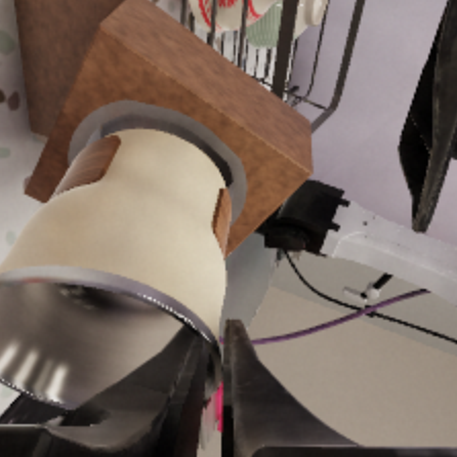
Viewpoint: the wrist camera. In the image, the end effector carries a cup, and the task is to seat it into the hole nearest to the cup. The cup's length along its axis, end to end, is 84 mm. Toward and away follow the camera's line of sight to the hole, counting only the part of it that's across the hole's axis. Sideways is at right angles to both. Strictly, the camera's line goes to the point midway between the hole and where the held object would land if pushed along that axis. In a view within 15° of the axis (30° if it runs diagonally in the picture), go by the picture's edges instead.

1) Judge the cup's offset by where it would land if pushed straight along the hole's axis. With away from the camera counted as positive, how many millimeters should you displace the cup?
4.1 mm
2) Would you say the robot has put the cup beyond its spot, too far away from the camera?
No
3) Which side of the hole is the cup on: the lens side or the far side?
the lens side
